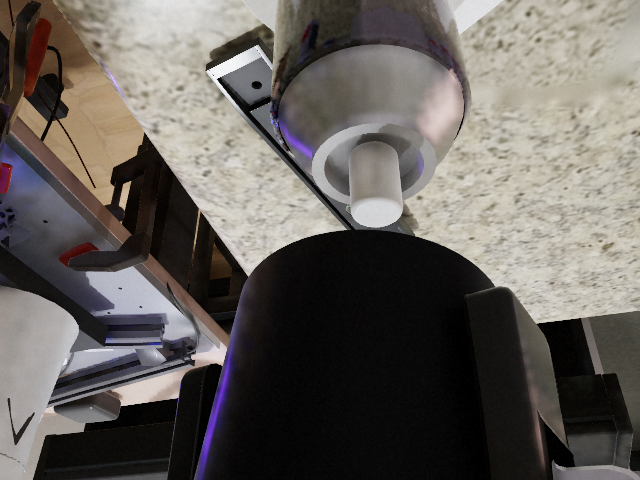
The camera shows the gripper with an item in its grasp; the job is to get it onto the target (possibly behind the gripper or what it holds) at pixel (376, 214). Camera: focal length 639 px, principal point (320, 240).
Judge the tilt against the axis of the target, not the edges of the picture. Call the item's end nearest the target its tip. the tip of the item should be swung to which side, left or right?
left
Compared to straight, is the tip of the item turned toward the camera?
No
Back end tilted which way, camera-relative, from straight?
Toward the camera.
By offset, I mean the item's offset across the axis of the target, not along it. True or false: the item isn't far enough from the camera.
True
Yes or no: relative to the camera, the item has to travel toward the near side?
No
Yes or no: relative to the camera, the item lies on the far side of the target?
No
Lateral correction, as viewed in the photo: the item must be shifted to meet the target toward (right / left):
Right
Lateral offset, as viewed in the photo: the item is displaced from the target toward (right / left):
Left
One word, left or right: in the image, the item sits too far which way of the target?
left
